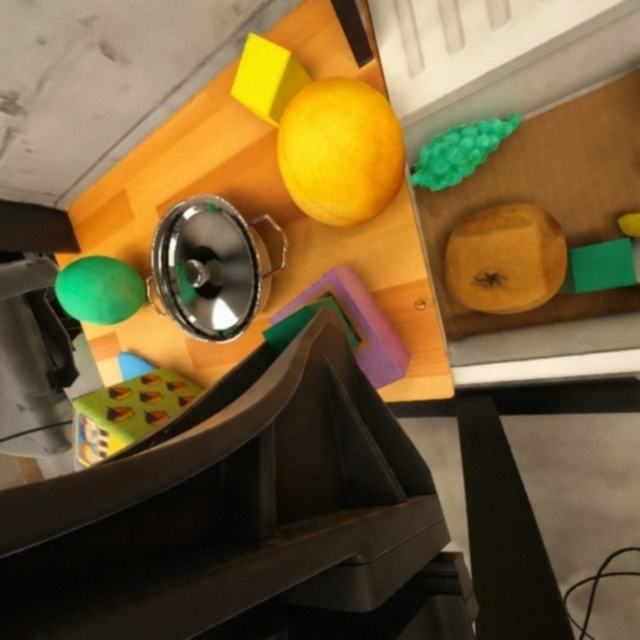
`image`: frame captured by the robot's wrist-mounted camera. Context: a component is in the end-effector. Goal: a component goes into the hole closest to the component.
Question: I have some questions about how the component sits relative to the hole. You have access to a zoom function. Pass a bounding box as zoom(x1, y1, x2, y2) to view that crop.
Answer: zoom(250, 240, 400, 390)
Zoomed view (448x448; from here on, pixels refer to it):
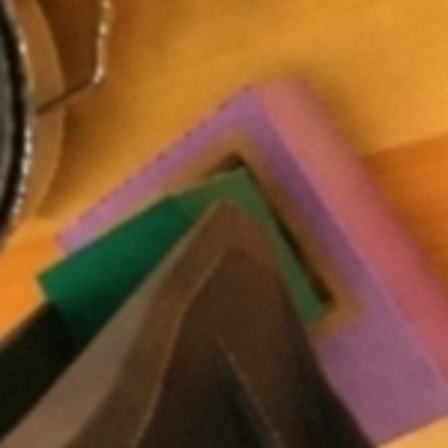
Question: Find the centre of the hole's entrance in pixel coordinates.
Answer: (218, 273)
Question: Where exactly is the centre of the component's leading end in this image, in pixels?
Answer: (219, 272)
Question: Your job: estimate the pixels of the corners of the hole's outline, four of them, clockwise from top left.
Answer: (109, 243), (236, 148), (340, 307), (202, 387)
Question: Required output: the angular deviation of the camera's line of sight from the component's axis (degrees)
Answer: 28.0
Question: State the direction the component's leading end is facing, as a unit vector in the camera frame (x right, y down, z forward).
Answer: [0.41, -0.22, 0.89]
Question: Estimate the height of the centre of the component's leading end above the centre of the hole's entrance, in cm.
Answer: 0.81
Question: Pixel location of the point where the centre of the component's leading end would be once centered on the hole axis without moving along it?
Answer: (201, 284)
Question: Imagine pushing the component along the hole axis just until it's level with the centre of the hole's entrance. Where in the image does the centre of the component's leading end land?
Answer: (236, 262)
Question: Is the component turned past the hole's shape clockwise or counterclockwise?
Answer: clockwise
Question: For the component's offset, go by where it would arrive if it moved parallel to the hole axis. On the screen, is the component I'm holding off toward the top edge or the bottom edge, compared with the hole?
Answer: top
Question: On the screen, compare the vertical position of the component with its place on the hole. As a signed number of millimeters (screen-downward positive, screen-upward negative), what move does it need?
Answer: +2.7 mm
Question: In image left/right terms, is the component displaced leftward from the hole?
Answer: No
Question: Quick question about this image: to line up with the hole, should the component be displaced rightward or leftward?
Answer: It should be displaced leftward.
